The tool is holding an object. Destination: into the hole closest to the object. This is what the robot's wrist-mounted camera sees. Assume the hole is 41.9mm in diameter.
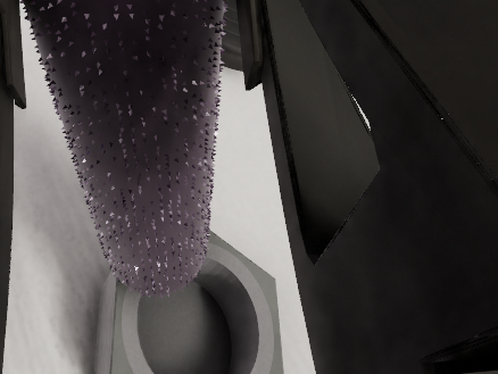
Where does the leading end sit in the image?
(155, 240)
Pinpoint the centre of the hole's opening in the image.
(198, 323)
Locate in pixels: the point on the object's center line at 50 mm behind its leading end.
(147, 176)
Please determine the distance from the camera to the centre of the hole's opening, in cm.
23.9 cm
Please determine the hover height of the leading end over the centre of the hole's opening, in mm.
8.0 mm
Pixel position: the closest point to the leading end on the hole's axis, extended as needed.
(204, 319)
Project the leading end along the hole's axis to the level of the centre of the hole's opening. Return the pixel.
(151, 247)
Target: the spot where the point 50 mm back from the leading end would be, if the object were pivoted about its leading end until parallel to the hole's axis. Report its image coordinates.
(189, 190)
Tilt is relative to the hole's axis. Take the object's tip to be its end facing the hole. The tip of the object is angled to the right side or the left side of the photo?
It is angled to the right side.
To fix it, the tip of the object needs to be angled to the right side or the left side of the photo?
It needs to be angled to the left side.
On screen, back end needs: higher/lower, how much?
Lower, 5°
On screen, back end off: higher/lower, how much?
Higher, 5°
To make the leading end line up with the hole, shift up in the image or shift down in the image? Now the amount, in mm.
down, 22.8 mm
